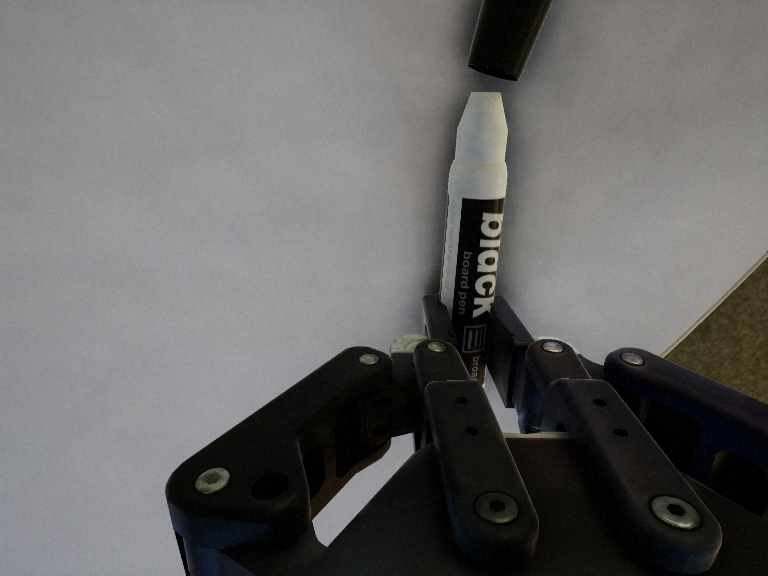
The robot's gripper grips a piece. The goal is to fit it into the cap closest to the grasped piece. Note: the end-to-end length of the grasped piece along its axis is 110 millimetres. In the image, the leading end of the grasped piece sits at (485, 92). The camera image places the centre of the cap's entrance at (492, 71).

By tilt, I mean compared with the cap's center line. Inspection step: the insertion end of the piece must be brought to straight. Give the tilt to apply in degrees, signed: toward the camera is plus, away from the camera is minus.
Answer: -3°
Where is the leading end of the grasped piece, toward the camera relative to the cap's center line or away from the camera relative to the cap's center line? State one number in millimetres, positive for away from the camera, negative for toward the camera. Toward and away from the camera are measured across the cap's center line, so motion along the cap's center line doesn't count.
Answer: 0.0
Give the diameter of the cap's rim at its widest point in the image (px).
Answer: 53
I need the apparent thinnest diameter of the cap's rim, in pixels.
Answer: 7
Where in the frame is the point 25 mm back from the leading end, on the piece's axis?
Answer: (477, 182)
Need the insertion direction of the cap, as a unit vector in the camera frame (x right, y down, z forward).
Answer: [0.28, -0.90, -0.34]
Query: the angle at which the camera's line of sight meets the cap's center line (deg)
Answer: 83
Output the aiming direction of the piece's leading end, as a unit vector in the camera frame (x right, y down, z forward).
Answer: [0.03, -0.93, -0.36]
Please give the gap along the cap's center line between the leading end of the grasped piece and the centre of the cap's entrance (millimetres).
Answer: 5.5
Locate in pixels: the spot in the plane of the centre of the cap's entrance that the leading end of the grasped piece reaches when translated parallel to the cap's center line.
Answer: (492, 71)
